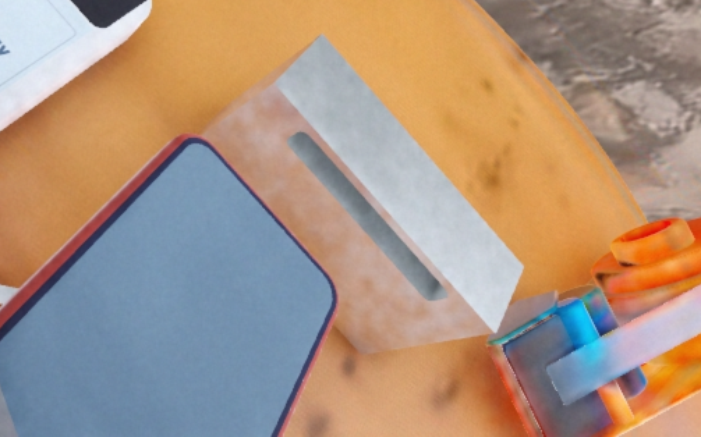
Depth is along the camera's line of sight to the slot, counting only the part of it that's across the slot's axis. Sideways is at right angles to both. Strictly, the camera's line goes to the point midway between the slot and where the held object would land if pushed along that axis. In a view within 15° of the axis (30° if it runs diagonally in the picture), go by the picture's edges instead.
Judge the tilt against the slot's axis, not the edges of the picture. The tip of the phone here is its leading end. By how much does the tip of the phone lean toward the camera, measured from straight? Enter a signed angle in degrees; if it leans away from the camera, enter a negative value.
-13.5°
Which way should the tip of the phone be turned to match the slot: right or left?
Right
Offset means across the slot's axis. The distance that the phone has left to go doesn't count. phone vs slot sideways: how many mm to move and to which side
29.4 mm, right
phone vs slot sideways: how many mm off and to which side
29.4 mm, left
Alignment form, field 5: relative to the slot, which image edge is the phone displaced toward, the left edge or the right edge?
Left edge
